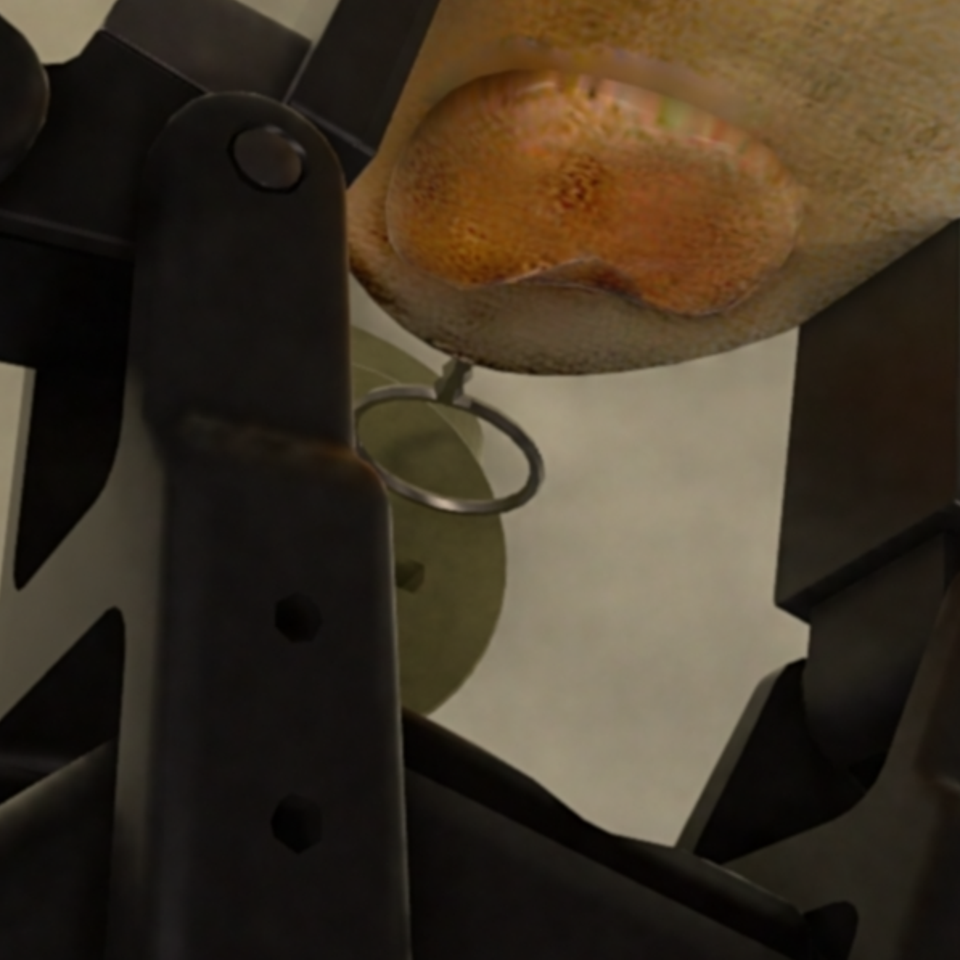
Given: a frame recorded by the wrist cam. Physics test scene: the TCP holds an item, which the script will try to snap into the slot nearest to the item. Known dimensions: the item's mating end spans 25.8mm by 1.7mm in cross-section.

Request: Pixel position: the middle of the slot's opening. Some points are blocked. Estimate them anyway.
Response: (324, 536)
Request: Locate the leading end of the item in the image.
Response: (402, 493)
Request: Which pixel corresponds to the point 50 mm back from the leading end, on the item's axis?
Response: (583, 307)
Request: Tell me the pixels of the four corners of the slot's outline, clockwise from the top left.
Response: (229, 474), (429, 567), (419, 596), (216, 503)
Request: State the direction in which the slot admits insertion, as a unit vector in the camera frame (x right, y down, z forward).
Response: [-0.37, 0.51, 0.77]
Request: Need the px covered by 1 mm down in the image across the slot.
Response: 7.6
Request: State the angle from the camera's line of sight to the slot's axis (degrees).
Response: 25 deg
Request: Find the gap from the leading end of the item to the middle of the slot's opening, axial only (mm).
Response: 2.8 mm
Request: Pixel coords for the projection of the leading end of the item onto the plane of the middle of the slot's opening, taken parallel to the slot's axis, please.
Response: (395, 501)
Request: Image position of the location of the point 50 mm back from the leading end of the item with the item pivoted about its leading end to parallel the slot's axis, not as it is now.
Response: (561, 322)
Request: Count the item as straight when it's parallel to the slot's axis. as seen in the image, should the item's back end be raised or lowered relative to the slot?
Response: it should be lowered.
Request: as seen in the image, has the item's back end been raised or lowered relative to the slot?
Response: it's been raised.
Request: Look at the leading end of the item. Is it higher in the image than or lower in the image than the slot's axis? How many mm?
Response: Higher, 6.0 mm
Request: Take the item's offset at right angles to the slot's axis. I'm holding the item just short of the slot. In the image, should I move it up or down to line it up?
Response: down
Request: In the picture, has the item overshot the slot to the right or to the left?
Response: It has overshot to the right.
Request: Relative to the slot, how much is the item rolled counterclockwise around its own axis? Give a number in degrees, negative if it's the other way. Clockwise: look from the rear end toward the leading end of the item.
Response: 0
